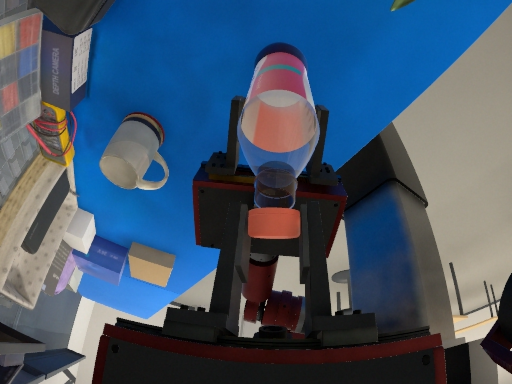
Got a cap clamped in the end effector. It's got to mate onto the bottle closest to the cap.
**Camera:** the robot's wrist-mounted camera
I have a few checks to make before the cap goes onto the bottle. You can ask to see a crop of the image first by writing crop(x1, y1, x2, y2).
crop(210, 160, 320, 270)
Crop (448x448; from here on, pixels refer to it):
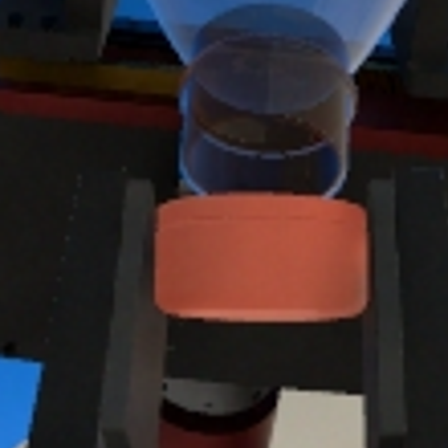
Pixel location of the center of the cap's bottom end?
x=262, y=209
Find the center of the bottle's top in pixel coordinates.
x=263, y=167
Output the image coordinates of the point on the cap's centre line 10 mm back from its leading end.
x=261, y=280
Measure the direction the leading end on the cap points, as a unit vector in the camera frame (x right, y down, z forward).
[0.03, -0.97, 0.24]
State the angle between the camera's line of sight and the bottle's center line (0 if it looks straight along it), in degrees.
52.3°
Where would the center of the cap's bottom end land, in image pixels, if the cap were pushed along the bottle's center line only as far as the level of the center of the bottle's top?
x=265, y=150
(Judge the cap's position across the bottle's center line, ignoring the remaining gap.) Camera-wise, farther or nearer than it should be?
Nearer
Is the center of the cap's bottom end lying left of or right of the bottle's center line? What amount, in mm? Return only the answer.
right, 0.1 mm
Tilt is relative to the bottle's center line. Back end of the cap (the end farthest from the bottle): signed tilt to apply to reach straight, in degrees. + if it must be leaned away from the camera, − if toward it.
-26.0°
